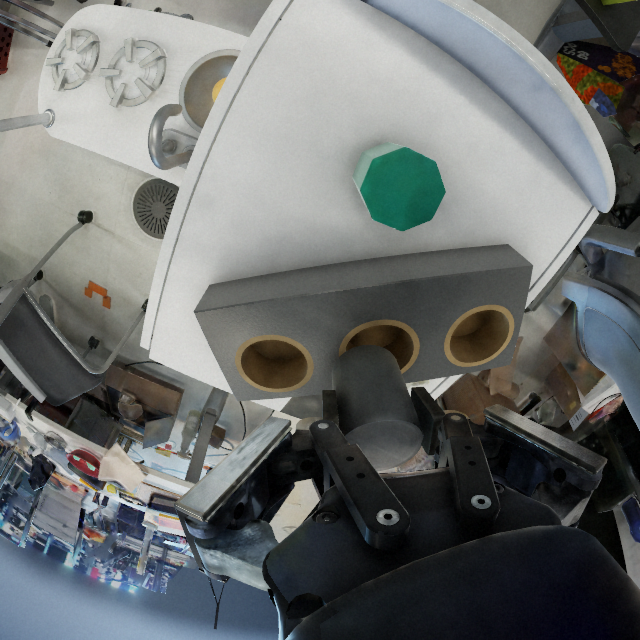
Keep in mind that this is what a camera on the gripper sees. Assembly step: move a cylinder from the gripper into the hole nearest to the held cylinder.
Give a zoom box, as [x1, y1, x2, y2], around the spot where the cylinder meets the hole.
[250, 280, 490, 520]
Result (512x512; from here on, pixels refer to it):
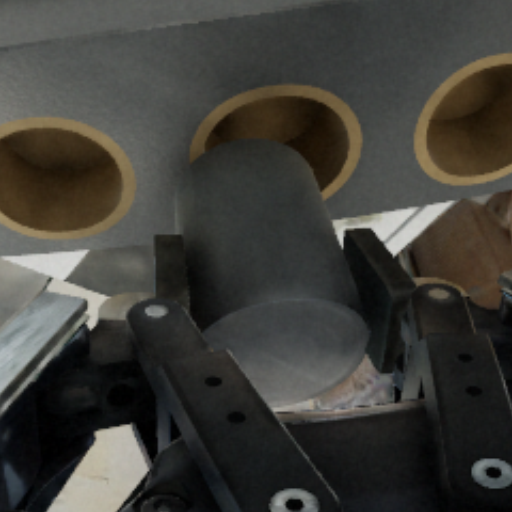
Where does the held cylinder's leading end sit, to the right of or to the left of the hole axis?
left
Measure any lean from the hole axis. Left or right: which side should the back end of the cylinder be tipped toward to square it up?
Left
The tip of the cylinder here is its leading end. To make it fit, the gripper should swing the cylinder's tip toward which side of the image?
Right
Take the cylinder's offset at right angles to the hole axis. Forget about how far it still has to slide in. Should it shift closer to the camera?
Yes
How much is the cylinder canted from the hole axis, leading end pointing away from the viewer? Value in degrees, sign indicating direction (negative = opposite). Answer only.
6
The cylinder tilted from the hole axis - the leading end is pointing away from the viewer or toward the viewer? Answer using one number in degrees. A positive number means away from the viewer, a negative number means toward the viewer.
6
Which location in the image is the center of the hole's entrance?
(276, 156)
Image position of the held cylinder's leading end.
(245, 196)
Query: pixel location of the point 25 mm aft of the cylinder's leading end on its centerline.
(257, 252)
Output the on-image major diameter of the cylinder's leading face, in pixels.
142
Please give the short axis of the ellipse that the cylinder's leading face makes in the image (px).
110
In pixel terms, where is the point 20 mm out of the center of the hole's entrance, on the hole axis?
(286, 204)
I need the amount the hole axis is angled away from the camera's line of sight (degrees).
42
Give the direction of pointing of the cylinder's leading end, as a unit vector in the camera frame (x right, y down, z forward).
[-0.01, -0.48, 0.88]
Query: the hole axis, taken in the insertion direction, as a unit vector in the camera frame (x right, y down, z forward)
[0.01, -0.58, 0.82]
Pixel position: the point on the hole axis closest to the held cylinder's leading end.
(278, 166)
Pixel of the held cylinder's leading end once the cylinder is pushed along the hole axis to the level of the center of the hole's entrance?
(244, 185)
